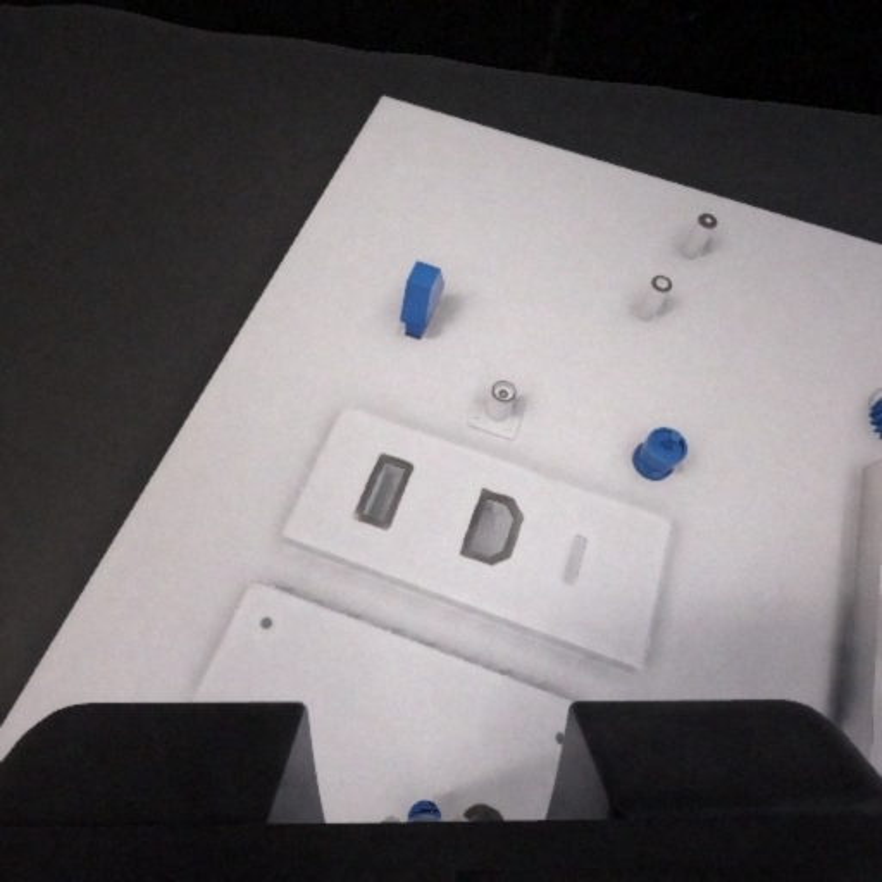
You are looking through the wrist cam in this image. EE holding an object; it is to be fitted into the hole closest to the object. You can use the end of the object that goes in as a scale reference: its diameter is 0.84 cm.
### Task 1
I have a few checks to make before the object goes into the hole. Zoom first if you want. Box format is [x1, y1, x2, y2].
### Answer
[300, 662, 520, 882]
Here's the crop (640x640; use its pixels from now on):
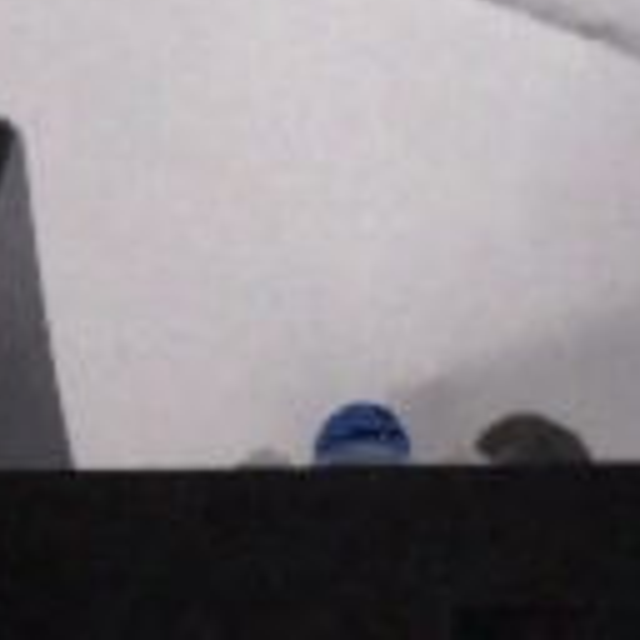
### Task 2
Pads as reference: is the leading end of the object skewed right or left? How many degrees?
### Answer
Can't tell exactly from this view: probably between 19 degrees left and 24 degrees right. A closer look or another angle would help.
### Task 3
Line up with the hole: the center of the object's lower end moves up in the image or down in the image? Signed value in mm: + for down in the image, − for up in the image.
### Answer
4.3
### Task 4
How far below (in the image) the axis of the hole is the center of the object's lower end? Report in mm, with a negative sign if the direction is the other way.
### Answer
-4.3
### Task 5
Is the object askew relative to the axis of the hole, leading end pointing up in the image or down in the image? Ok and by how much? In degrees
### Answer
Unclear from this view: somewhere between 40 degrees up and 1 degree up. A closer look or another angle would help.
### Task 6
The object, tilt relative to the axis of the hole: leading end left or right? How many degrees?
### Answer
Hard to tell from this view: somewhere between 6 degrees left and 39 degrees right. A closer look or another angle would help.
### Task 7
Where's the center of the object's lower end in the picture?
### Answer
(361, 453)
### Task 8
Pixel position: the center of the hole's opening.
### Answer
(531, 494)
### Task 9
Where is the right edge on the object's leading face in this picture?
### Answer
(410, 453)
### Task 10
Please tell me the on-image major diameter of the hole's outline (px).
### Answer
113 px
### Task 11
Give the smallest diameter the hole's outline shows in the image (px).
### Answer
96 px
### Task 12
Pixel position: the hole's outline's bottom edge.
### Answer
(532, 551)
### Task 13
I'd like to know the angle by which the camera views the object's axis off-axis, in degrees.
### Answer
16 degrees
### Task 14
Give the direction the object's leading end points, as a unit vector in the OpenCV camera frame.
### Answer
[-0.03, 0.25, 0.97]
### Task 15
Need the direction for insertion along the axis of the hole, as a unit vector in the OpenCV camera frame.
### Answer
[-0.06, 0.42, 0.90]
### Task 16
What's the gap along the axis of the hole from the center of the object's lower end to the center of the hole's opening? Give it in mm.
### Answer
Can't tell exactly from nearly end-on: roughly 0 to 19 mm. A look from the side would help.
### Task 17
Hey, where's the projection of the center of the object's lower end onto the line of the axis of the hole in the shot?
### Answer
(546, 510)
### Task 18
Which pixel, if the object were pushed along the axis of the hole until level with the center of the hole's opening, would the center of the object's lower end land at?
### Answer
(357, 441)
